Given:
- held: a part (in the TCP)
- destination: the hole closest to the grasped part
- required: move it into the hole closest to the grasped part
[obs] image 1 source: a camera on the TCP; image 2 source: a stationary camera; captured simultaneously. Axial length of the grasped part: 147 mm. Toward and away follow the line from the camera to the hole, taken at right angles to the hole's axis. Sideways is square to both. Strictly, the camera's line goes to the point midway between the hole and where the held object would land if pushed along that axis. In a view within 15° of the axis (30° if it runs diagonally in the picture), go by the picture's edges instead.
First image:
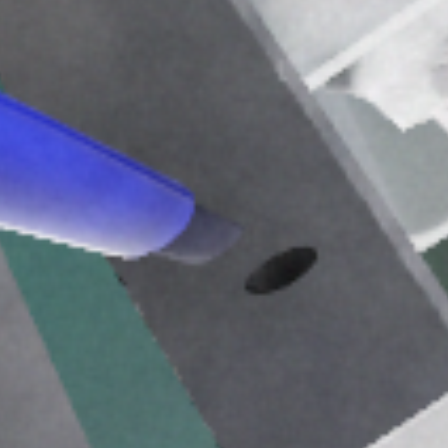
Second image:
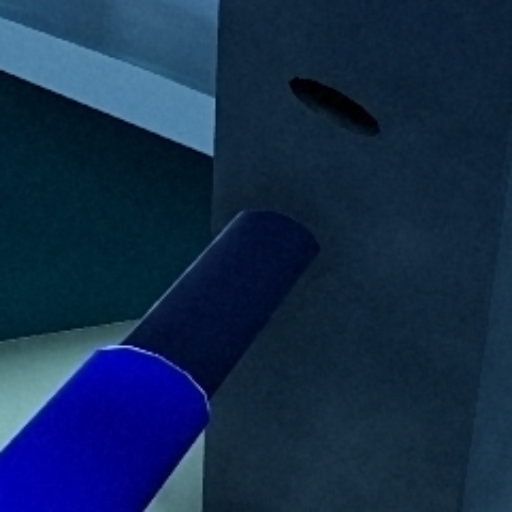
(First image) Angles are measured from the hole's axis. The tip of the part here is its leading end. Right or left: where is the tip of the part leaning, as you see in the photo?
right
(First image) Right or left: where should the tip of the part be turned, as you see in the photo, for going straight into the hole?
left
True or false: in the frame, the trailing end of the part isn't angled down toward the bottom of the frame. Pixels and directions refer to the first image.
False
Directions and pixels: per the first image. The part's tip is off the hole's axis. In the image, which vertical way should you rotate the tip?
Down
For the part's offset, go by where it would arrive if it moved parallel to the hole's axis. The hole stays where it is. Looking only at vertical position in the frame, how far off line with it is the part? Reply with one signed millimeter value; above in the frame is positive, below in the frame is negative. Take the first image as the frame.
+0.8 mm
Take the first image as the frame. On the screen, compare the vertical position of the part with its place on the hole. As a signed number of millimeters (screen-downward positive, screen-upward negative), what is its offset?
-0.8 mm
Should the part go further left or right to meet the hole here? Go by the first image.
right
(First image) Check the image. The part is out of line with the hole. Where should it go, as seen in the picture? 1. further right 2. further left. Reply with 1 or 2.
1
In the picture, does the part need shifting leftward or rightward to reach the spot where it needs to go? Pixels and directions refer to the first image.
It needs shifting rightward.
